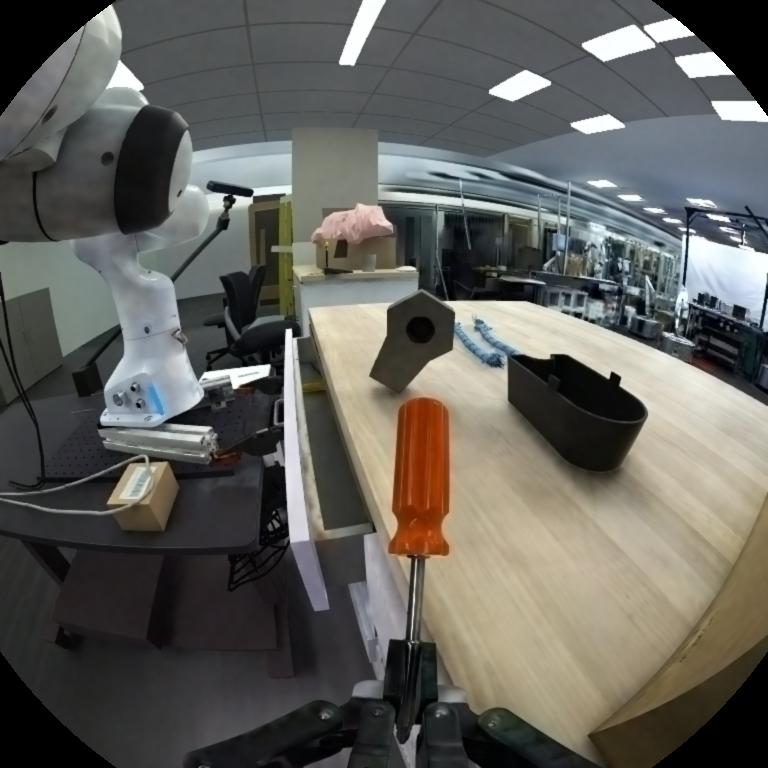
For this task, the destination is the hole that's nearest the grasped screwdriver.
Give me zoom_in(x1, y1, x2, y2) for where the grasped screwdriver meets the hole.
zoom_in(180, 220, 600, 640)
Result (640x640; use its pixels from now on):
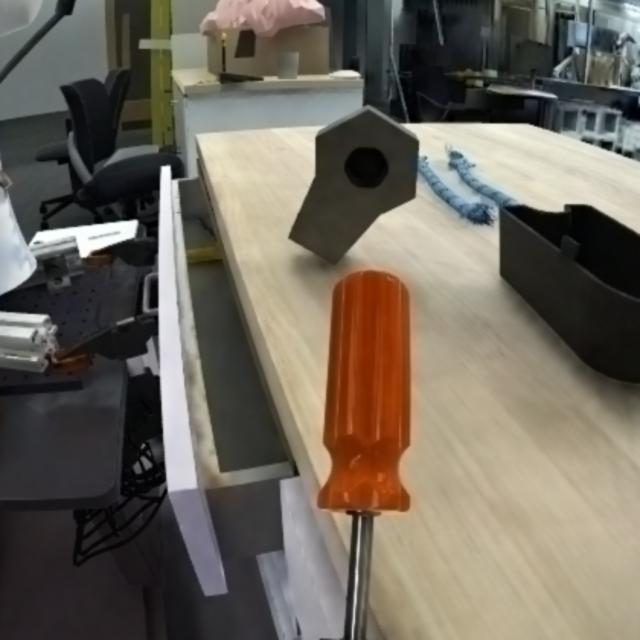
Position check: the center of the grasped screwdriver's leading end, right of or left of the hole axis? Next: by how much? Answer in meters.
0.002 m right
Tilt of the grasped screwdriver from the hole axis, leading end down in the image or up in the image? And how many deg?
31.7° up
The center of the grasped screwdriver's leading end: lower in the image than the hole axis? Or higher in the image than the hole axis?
Higher
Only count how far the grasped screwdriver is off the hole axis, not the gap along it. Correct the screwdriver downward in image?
Yes
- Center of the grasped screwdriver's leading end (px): (371, 284)
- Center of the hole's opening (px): (366, 167)
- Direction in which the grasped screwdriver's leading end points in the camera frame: [0.08, -0.83, 0.56]
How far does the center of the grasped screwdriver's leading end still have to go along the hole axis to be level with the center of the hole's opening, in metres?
Unclear from nearly end-on: probably 0.165 to 0.204 m. A look from the side would help.
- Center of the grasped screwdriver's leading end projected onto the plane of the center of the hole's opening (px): (369, 163)
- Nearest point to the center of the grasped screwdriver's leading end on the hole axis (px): (364, 292)
